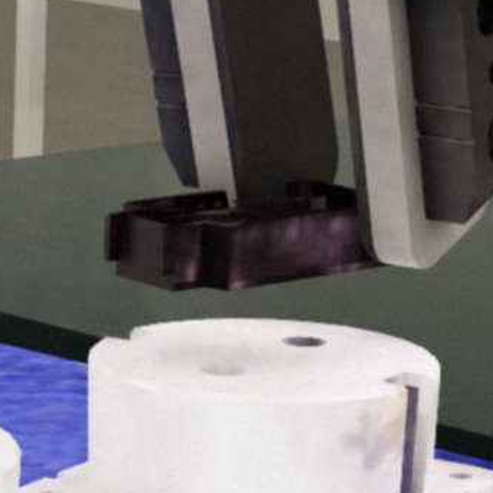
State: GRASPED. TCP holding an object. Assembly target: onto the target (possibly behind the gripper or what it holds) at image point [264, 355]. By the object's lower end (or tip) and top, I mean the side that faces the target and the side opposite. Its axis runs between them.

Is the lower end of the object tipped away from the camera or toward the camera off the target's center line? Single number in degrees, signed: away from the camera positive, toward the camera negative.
1

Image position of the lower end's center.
[252, 265]

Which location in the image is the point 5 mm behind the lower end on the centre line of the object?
[253, 223]

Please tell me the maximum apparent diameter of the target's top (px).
352 px

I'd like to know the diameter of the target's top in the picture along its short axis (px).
79 px

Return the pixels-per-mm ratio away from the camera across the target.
1.9

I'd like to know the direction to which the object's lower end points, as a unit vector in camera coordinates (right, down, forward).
[-0.04, 0.99, 0.15]

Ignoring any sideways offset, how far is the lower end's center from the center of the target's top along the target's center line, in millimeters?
11.3 mm

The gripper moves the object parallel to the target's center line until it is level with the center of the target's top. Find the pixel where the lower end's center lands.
[248, 360]

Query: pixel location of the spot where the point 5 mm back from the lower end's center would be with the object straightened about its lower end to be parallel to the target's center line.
[253, 223]
